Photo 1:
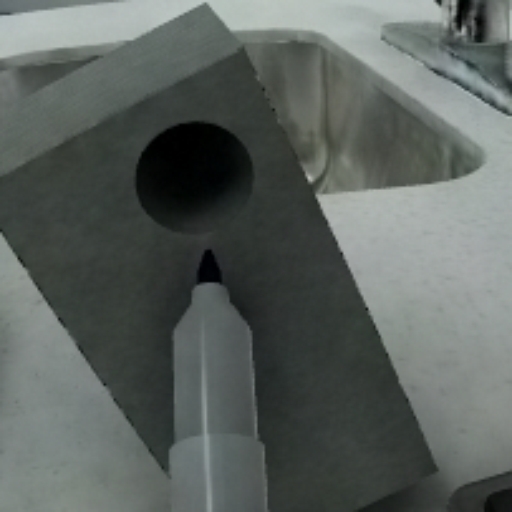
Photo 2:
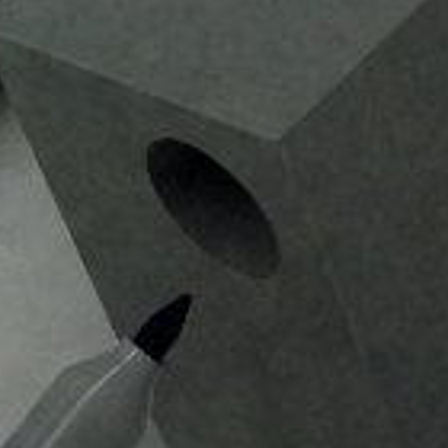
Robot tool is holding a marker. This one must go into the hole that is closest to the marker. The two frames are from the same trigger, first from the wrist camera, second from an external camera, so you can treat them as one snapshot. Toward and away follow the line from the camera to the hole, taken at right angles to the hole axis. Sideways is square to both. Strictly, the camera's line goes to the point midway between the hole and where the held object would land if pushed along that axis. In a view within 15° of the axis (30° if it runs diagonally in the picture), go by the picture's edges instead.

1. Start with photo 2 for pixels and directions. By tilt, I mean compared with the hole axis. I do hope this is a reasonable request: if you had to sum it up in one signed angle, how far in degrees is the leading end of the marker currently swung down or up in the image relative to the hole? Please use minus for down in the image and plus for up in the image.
+8°

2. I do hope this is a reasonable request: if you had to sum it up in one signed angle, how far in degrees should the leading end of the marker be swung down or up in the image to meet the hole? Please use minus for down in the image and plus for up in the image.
-8°

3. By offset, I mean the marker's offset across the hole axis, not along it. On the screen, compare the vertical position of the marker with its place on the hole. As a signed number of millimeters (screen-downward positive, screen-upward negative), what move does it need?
-4.4 mm

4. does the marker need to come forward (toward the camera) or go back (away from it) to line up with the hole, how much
forward, 7.9 mm

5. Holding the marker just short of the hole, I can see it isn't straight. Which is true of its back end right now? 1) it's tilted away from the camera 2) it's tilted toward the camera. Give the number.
1

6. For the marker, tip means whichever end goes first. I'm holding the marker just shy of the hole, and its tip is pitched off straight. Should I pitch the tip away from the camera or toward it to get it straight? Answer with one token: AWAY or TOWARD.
AWAY
